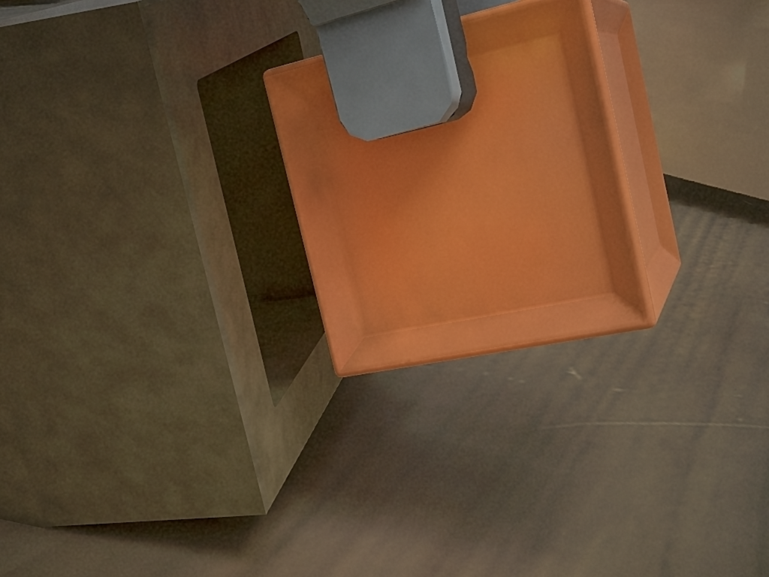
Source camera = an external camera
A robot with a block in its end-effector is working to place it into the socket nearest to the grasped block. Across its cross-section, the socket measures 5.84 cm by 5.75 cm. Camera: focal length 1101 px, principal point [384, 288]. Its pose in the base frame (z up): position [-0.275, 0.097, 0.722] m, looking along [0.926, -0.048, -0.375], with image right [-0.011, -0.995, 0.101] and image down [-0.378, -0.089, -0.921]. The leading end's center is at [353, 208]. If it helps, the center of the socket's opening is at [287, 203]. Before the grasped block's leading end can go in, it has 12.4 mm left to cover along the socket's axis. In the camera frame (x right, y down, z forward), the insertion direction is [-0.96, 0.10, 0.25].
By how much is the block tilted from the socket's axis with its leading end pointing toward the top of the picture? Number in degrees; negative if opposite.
-4.7
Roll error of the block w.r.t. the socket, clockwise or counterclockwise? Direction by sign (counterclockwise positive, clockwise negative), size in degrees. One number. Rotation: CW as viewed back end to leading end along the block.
-10.3
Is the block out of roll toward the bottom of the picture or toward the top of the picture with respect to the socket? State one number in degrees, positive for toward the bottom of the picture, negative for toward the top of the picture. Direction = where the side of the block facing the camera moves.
-10.3
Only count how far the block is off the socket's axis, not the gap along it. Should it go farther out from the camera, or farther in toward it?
Farther in toward the camera, 1.6 mm.
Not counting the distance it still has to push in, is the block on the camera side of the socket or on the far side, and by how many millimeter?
On the far side, 1.6 mm.
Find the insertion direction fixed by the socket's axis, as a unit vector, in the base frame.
[0.21, 0.94, -0.29]
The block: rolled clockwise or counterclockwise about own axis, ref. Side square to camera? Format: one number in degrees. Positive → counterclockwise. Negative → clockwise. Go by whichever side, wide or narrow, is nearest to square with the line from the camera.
2.7
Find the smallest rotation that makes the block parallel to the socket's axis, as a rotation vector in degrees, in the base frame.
[6, 0, 4]
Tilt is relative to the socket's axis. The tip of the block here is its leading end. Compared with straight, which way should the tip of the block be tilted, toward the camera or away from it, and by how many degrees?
Toward the camera, 5.9°
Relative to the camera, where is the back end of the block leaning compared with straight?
Toward the camera
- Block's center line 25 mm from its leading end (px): [479, 180]
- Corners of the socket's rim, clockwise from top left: [195, 80], [297, 30], [351, 290], [274, 409]
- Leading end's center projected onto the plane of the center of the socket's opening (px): [291, 216]
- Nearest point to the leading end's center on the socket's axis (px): [349, 195]
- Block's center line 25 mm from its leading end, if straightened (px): [484, 191]
